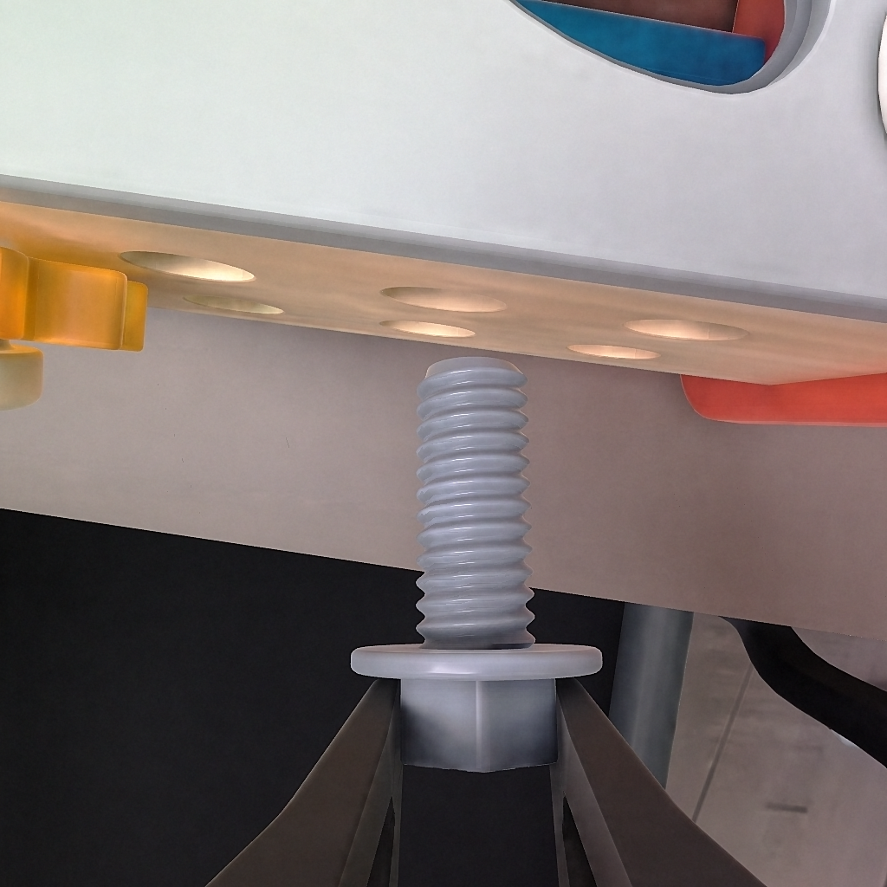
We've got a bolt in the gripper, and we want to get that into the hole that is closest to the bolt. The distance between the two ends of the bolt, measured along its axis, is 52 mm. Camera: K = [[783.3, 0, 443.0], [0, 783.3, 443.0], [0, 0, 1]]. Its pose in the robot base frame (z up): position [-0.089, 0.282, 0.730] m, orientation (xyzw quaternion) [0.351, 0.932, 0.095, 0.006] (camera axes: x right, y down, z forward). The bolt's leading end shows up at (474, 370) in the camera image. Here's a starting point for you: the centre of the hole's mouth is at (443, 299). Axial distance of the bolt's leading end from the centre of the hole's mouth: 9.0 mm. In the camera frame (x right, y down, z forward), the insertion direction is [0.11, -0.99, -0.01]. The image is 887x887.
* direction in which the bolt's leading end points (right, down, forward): [-0.01, -0.98, 0.21]
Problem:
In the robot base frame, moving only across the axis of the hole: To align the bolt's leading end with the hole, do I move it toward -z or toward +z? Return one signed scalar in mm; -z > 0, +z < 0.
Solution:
-2.7
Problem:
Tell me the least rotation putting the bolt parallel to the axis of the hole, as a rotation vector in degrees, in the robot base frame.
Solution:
[-8, 11, -6]
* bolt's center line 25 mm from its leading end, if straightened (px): (455, 543)
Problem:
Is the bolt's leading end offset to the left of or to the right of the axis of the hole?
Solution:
right
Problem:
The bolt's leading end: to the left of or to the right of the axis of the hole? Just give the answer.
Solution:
right
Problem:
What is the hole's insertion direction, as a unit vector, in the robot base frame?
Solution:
[-0.73, -0.66, -0.16]
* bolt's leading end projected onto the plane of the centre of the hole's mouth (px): (482, 307)
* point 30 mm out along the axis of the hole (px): (419, 513)
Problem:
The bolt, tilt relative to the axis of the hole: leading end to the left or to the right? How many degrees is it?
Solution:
6.7° left
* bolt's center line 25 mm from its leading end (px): (477, 545)
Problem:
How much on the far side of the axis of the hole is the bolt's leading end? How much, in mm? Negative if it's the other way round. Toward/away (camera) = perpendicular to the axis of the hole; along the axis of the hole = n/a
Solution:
3.2
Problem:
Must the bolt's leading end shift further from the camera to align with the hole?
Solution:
no
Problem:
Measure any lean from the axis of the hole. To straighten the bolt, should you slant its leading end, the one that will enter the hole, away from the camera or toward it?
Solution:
toward
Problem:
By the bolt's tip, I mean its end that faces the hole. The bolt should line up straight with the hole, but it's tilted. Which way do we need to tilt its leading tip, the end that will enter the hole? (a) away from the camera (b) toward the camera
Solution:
b
